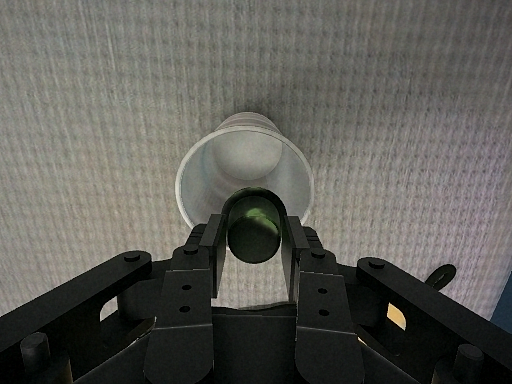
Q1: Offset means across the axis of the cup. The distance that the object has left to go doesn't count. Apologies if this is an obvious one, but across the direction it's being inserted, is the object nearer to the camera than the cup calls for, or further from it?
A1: further

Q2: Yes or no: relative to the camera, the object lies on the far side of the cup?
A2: Yes

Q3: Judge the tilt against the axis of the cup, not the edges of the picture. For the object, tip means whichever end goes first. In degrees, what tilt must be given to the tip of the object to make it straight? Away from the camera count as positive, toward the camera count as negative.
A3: -10°

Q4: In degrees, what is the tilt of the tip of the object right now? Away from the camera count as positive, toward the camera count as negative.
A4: +10°

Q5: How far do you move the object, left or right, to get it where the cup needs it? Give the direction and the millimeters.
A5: 4.8 mm left

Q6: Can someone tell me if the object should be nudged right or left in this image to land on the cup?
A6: It should be nudged left.

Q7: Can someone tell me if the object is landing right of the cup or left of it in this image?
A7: It's landing right of it.
